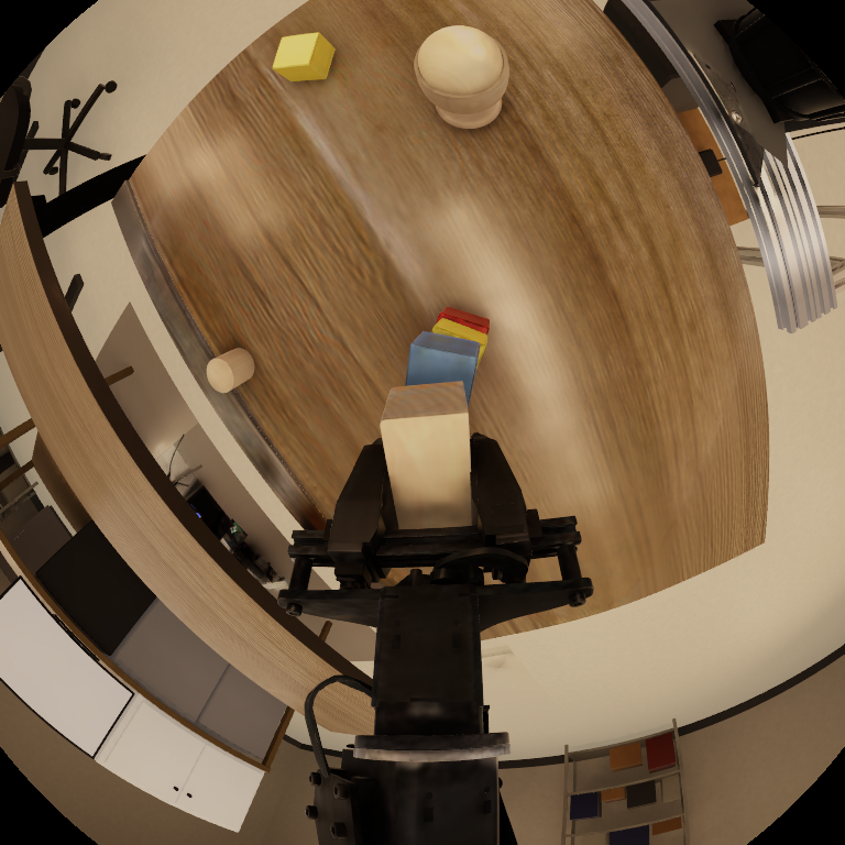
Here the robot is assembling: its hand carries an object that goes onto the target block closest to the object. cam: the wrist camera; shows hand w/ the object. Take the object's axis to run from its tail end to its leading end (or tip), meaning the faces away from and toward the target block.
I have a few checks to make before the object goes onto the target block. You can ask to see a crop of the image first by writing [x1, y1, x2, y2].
[350, 300, 600, 550]
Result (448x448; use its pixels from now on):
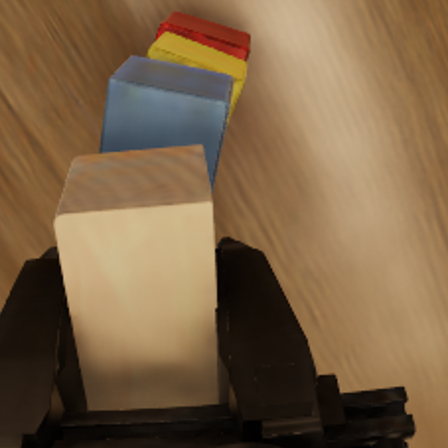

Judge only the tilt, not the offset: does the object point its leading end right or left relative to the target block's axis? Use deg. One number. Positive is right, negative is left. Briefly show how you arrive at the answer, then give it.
Leading end at (148, 267)
20 mm back along its center line: (146, 315)
If it were straight, that would be at (133, 313)
The difference has a component of 12.9 px right
At about 4.67 px/mm, that's 12.9 / 4.67 = 2.8 mm
Its tail end leans asin(2.8 / 20) = 8° that way, so its leading end points left
So: -8

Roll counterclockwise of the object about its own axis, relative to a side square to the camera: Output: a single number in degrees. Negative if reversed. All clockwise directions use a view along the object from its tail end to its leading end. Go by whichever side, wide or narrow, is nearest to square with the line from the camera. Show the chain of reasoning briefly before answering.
Across its leading end, its midline runs from (87, 271) to (209, 263)
Square to the camera, that would run from (87, 264) to (209, 269)
So it's rolled about 7° counterclockwise
So: +7

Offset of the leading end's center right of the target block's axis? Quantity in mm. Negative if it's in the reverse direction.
+4.9

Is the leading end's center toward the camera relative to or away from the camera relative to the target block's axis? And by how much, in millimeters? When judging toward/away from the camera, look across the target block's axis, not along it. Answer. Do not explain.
8.3 mm away

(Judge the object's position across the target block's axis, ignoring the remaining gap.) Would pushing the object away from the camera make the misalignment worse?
Yes

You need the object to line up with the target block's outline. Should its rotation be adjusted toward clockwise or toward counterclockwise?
It should be adjusted toward clockwise.

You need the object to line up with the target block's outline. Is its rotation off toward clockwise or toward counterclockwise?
It's off toward counterclockwise.
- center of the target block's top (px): (150, 201)
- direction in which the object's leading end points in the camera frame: [0.05, -0.45, 0.89]
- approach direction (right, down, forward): [0.18, -0.43, 0.88]
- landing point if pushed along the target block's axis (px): (158, 234)
